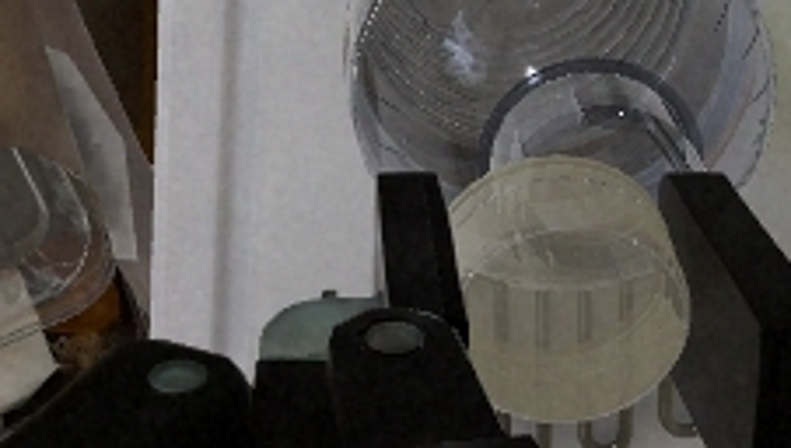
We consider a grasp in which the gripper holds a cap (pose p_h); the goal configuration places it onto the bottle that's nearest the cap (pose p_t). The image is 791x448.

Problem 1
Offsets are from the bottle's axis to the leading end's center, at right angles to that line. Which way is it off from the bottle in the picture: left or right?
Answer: Left
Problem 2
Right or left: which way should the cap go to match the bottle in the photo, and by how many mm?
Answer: Right, 8.1 mm
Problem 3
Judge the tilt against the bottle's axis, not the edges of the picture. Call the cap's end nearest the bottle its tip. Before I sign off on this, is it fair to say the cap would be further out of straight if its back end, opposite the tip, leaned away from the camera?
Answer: Yes
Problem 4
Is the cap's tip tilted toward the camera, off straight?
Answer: Yes.
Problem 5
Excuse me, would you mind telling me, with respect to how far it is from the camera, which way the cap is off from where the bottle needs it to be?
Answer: Too far from the camera
